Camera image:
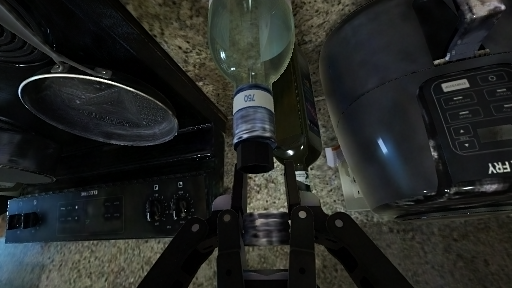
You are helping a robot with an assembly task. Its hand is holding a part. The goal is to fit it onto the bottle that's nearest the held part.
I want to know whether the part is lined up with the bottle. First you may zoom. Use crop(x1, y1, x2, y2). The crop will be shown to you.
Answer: crop(200, 140, 320, 260)
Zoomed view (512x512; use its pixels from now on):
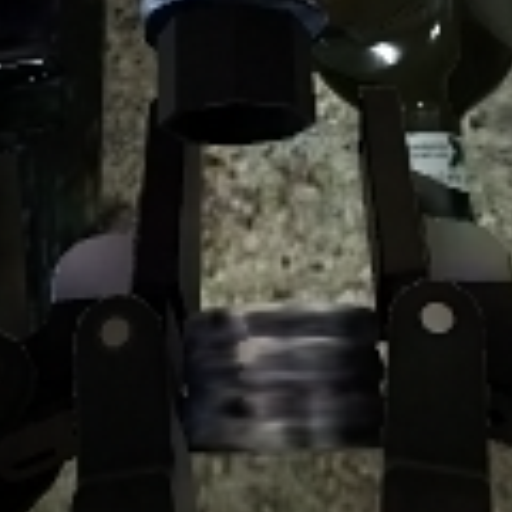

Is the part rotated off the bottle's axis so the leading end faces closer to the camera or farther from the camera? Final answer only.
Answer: farther

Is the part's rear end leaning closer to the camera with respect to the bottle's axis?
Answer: yes

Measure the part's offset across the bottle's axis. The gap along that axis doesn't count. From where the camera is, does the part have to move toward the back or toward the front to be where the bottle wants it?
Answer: front

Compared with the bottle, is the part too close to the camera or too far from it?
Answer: Too far

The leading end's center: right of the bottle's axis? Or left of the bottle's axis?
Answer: right

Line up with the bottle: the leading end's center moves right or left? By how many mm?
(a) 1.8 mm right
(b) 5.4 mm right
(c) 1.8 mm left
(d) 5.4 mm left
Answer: d

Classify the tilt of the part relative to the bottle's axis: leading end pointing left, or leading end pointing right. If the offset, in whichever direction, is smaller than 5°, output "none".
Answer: none

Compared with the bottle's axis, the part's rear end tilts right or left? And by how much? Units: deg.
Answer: 1° left
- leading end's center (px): (280, 317)
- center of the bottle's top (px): (237, 124)
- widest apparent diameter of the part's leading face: 197 px
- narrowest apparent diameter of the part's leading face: 31 px
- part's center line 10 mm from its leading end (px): (283, 389)
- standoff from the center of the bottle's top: 27.2 mm
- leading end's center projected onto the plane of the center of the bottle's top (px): (272, 142)
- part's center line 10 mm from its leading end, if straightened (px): (284, 389)
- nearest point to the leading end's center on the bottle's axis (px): (243, 311)
